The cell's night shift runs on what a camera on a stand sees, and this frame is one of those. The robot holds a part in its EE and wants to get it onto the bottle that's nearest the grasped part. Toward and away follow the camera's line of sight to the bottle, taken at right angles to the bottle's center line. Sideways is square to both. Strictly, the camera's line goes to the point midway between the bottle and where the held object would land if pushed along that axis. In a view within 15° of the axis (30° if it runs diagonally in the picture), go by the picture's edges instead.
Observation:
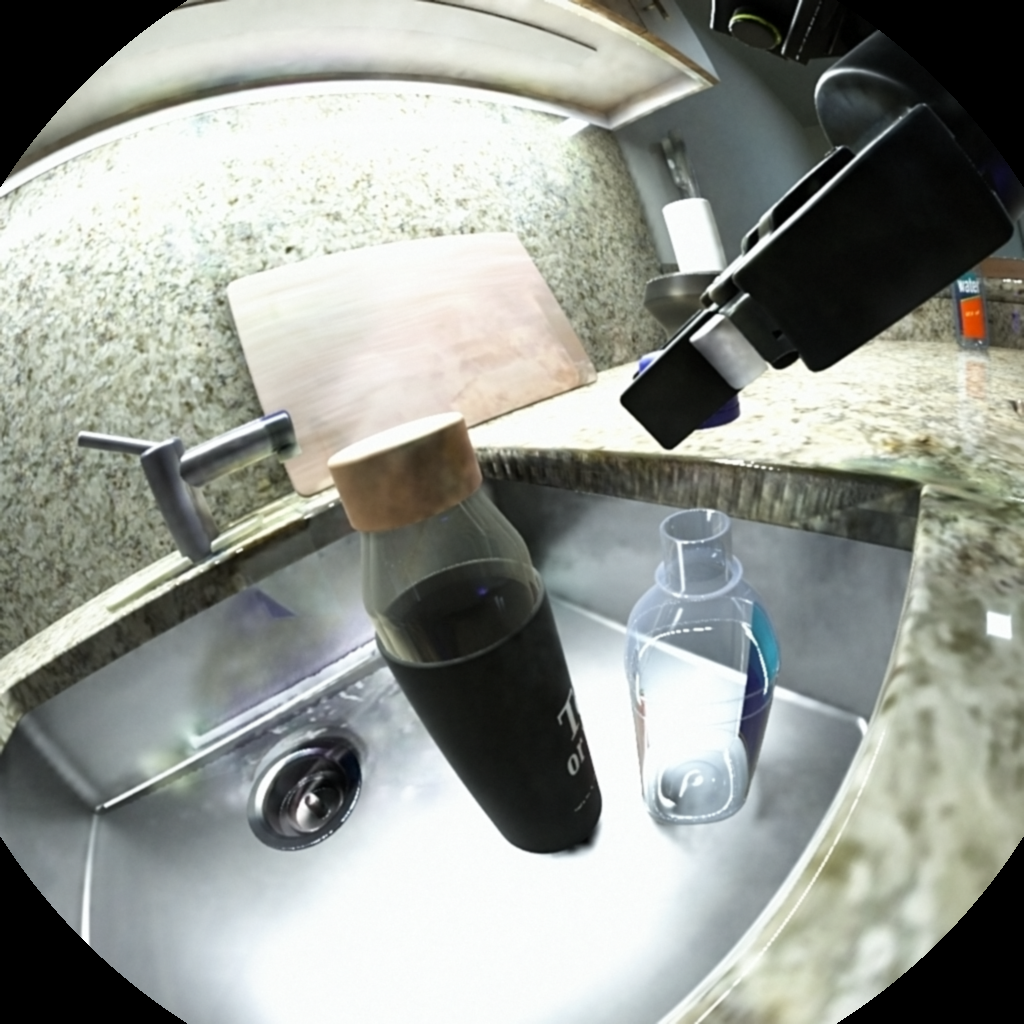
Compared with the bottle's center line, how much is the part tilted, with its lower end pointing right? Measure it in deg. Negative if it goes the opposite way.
-1

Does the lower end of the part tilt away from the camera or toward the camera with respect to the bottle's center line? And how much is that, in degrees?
Away, 1°

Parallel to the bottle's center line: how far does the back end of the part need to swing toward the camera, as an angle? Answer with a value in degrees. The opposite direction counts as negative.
-1

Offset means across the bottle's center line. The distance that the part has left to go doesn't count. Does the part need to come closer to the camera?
Yes.
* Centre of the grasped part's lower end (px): (694, 417)
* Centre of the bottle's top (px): (695, 525)
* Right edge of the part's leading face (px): (740, 412)
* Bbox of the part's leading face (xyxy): [647, 405, 740, 432]
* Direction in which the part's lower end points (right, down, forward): [0.26, 0.89, 0.38]
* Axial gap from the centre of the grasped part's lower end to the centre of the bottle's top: 35 mm
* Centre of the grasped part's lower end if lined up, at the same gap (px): (683, 423)
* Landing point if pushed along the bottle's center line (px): (705, 515)
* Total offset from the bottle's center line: 7 mm
